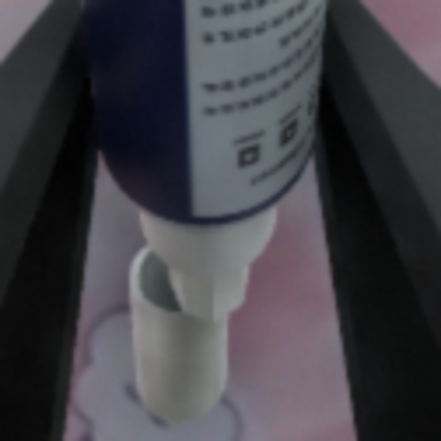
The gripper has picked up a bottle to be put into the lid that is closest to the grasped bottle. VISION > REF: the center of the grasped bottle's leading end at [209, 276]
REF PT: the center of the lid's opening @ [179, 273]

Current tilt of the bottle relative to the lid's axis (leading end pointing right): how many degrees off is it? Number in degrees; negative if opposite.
1
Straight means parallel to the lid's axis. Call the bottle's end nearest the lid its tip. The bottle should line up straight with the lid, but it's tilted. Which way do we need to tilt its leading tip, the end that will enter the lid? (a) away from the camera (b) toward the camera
b
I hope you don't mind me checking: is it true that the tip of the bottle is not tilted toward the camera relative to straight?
Yes
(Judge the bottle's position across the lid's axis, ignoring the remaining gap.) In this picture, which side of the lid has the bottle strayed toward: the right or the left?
It has strayed toward the right.
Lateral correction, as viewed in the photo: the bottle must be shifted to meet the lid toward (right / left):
Left
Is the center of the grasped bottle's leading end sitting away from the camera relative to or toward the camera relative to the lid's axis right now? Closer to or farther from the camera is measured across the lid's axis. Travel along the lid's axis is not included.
toward
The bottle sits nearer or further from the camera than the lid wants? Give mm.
Nearer, 6.0 mm.
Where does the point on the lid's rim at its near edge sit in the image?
[179, 311]
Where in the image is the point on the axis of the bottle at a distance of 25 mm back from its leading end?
[208, 189]
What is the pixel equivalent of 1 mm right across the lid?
5.4
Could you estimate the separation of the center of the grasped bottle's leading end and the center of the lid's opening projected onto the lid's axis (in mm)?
5.0
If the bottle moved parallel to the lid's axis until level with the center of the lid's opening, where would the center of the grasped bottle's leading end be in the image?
[210, 301]
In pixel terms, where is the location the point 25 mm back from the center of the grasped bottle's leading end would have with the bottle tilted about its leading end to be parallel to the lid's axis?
[208, 146]
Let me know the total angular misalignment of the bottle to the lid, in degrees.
19
